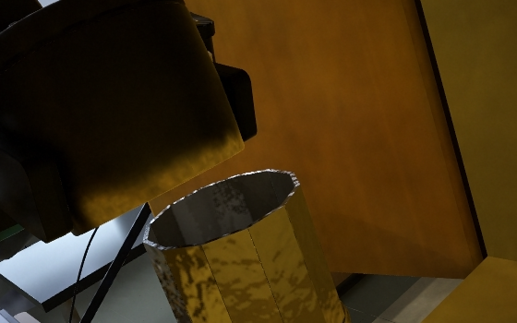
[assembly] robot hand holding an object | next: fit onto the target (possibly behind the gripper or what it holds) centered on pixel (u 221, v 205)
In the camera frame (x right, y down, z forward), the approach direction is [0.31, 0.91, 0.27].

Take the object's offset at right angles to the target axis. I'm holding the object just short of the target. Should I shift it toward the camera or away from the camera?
I should shift it away from the camera.
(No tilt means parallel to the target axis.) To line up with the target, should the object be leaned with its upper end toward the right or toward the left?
Its upper end should be leaned toward the right.
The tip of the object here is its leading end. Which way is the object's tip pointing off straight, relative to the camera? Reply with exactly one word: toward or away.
toward
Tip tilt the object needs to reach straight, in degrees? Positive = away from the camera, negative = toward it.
+14°
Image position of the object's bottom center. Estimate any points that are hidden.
(163, 192)
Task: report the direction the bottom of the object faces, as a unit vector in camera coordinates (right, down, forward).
[0.45, 0.89, 0.04]
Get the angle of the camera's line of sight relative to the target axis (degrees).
71°
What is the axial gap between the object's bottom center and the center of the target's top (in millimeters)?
14.1 mm
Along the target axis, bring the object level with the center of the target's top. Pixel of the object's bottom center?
(182, 236)
